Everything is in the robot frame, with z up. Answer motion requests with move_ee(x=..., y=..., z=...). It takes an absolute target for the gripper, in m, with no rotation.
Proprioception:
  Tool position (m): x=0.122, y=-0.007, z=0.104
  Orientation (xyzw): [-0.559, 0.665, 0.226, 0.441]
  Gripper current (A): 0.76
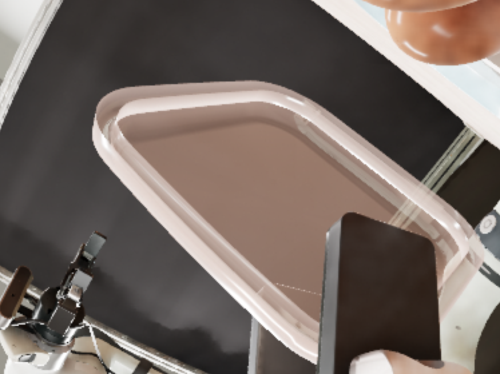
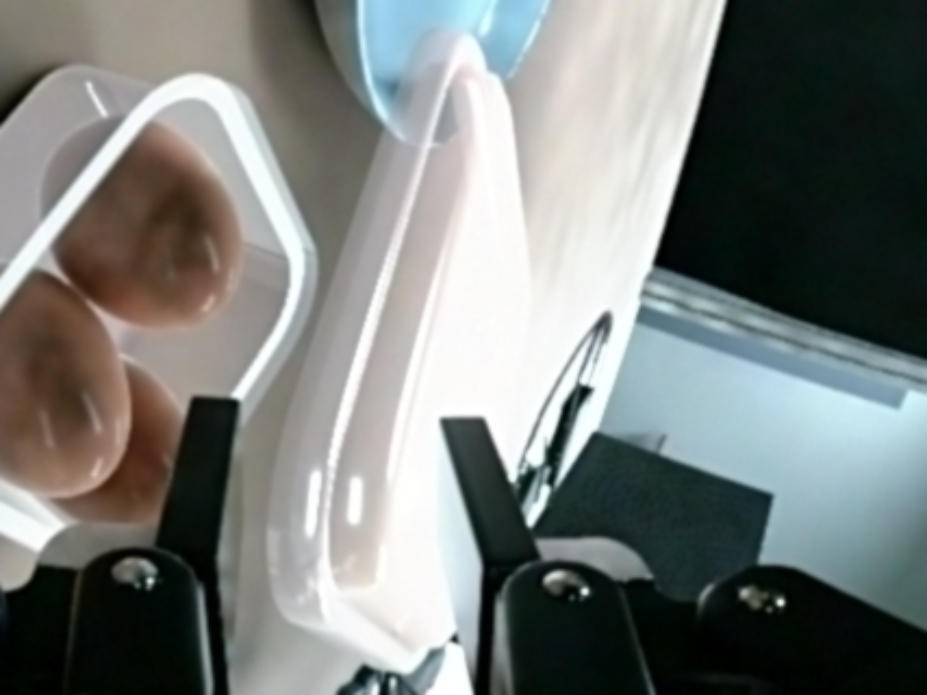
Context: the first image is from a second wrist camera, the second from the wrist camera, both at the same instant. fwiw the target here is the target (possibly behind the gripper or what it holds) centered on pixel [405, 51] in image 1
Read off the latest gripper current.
0.76 A
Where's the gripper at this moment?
x=0.122, y=-0.007, z=0.104
